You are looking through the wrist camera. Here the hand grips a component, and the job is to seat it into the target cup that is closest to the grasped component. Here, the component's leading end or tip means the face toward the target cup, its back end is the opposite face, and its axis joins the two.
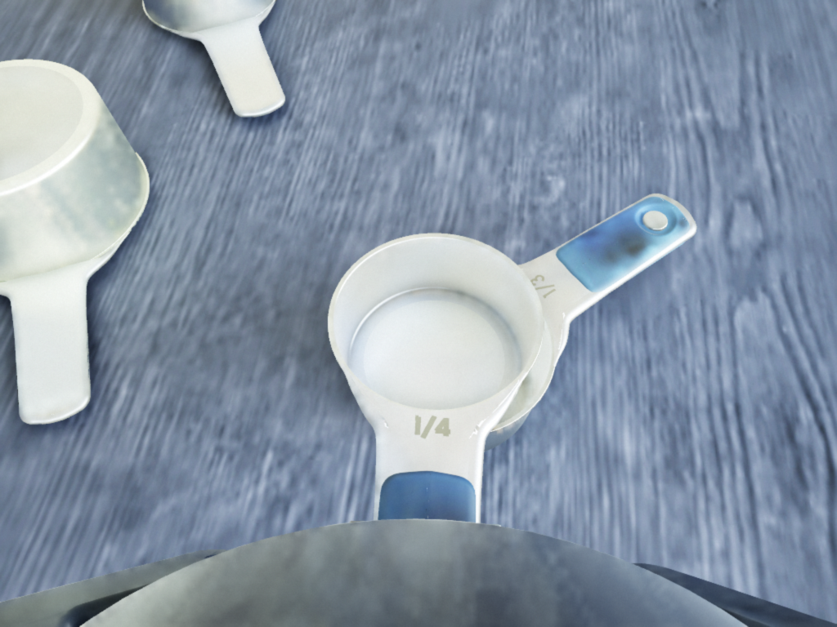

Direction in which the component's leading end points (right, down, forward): [0.00, 0.55, 0.84]
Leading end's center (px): (434, 359)
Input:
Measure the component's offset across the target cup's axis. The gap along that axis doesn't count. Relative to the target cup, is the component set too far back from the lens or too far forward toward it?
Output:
Too far forward toward the lens, 13 mm.
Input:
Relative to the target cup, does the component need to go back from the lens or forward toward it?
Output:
Back from the lens, 13 mm.
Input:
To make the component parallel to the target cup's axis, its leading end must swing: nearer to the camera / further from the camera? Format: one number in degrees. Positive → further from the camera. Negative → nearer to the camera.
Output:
1
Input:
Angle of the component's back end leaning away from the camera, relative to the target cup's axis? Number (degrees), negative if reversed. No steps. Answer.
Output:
1
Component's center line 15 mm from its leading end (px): (435, 334)
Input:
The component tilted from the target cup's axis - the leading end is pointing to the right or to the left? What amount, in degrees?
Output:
1° left
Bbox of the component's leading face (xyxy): [345, 287, 522, 442]
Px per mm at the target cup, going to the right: 3.0
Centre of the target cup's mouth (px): (456, 343)
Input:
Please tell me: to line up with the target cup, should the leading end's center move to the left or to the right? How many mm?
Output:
7 mm right
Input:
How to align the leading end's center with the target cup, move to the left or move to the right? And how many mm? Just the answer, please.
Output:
7 mm right
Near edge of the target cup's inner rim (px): (454, 431)
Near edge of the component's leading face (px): (430, 442)
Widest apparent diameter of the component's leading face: 176 px
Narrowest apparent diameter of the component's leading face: 153 px
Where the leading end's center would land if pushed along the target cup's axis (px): (434, 376)
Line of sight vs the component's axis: 29°
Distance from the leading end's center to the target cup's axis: 15 mm
